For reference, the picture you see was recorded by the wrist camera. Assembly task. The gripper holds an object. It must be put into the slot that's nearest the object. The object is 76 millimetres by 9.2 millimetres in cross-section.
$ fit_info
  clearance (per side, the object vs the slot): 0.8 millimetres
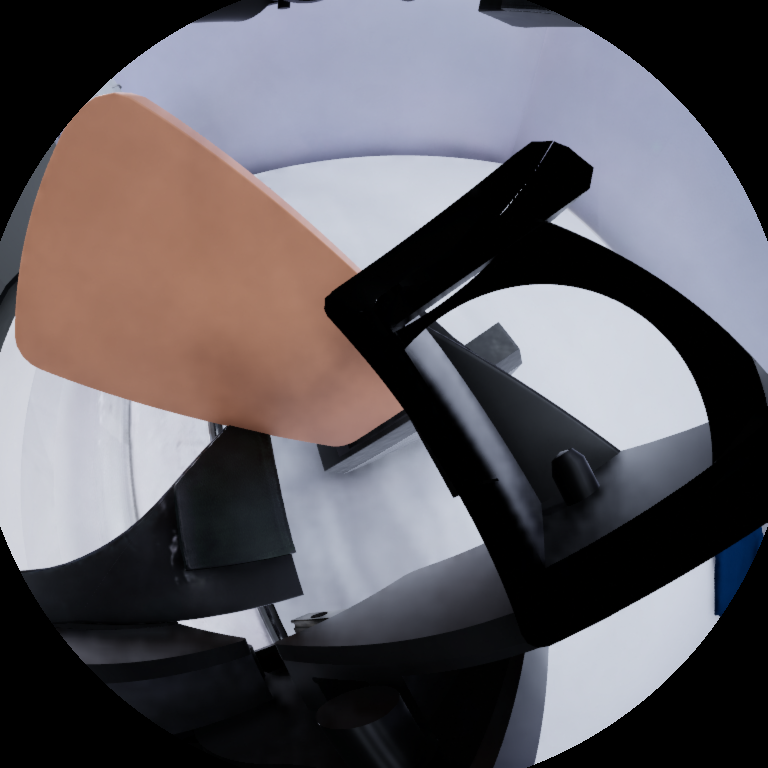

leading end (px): [393, 407]
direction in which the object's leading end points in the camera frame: [0.51, 0.27, 0.81]
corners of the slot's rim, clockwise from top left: [343, 433], [451, 362], [461, 377], [349, 449]

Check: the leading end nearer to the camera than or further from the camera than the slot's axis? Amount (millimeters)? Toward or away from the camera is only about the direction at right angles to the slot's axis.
2.1 mm nearer

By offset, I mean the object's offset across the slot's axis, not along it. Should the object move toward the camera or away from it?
away
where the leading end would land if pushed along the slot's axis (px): [400, 410]

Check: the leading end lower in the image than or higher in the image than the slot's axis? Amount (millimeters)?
0.5 mm lower
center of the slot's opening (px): [397, 408]
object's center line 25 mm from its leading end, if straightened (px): [367, 395]
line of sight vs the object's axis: 31.9°
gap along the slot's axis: 8.1 mm

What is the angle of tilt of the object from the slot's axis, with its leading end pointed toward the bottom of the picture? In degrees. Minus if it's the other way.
-1.1
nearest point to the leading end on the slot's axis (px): [390, 405]
